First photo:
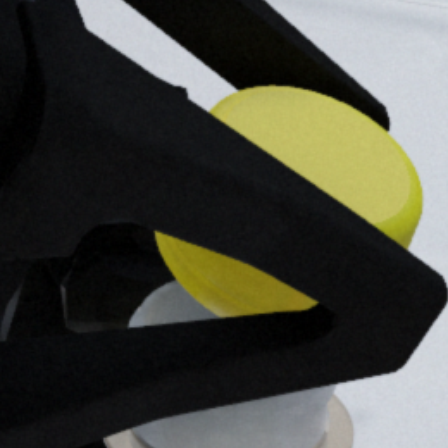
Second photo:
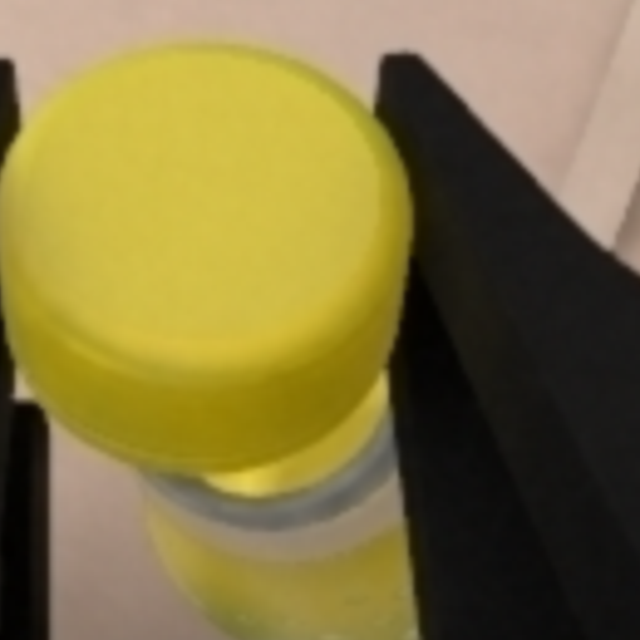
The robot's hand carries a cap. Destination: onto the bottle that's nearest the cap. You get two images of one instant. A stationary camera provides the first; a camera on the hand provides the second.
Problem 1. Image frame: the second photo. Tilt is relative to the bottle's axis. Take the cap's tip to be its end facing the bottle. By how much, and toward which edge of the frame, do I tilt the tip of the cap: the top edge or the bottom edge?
14° toward the top edge
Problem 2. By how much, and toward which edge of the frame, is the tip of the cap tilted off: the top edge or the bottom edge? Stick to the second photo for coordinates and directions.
14° toward the bottom edge
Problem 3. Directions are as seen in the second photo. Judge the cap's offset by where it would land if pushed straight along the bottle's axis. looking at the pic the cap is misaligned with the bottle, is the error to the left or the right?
to the left
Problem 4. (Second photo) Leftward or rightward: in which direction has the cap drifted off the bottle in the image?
Leftward
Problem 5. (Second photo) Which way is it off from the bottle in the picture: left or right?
Left
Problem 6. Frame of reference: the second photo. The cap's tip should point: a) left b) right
b
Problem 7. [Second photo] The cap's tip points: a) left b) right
a
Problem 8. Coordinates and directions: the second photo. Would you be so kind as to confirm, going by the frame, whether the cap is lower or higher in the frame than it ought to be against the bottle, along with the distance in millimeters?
Higher, 4.7 mm
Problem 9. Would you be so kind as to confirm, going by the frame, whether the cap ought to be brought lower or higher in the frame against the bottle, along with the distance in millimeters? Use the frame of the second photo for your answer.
Lower, 4.7 mm
